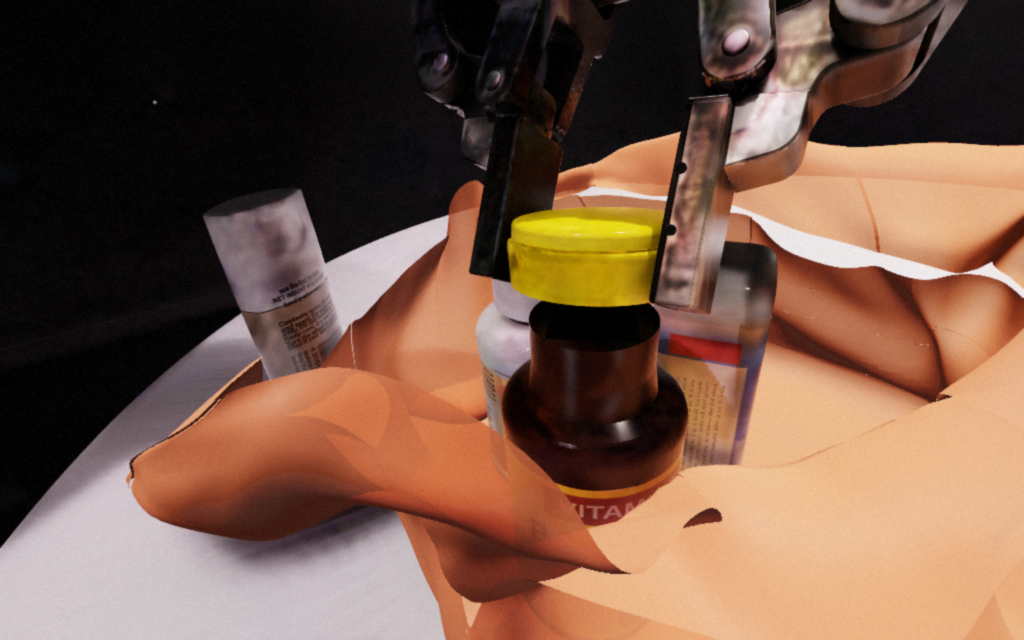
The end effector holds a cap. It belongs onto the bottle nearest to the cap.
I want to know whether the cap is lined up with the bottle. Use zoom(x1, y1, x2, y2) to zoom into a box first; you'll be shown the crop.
zoom(420, 140, 670, 390)
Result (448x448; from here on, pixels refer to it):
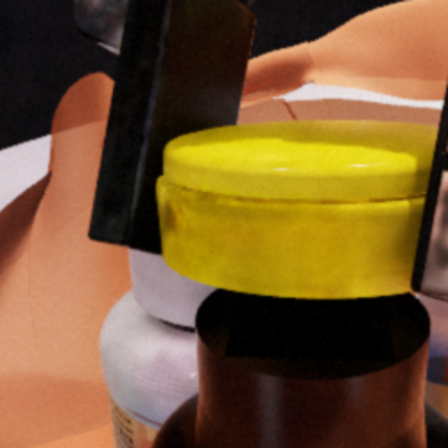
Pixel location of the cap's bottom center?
x=314, y=249
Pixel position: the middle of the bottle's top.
x=310, y=316
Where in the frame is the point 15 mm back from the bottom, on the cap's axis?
x=318, y=132
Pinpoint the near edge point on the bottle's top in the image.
x=308, y=380
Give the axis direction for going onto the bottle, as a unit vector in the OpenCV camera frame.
[0.07, 0.87, 0.49]
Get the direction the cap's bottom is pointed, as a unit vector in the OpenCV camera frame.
[0.04, 0.94, 0.35]
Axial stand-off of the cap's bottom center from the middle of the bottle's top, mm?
9.9 mm
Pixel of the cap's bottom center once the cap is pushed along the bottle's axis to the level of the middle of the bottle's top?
x=313, y=315
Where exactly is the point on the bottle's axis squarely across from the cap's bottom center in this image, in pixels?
x=311, y=250
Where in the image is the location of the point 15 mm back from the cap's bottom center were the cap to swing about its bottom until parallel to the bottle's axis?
x=317, y=136
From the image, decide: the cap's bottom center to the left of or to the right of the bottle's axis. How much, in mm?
Right, 0.5 mm
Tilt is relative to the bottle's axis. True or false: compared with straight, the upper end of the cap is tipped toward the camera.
False
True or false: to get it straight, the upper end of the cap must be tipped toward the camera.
True
